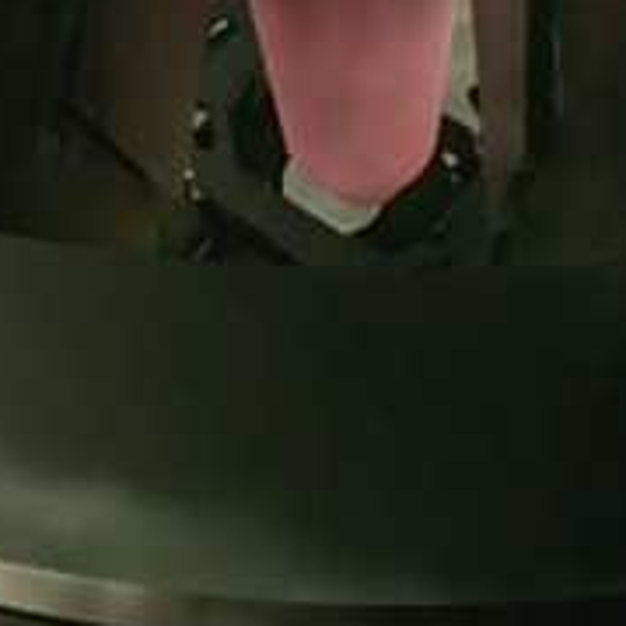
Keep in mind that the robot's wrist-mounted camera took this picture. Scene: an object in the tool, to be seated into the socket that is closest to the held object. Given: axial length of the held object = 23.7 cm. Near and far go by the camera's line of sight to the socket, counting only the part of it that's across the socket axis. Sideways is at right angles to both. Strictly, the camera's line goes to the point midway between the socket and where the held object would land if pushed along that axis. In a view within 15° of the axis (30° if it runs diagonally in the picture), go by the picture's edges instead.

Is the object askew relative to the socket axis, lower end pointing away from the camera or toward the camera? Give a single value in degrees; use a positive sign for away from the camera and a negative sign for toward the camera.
6
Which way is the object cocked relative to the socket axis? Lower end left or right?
right
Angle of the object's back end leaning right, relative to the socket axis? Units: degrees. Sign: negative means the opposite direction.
-10
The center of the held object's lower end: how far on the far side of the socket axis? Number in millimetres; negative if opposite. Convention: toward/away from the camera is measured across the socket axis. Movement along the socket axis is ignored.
-4.8
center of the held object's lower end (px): (363, 178)
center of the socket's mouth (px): (335, 182)
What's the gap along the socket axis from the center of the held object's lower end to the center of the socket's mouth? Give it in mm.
Can't tell exactly at this size: about 21 to 52 mm. A closer look would settle it.
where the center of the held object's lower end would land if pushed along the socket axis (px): (343, 206)
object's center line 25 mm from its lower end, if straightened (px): (385, 146)
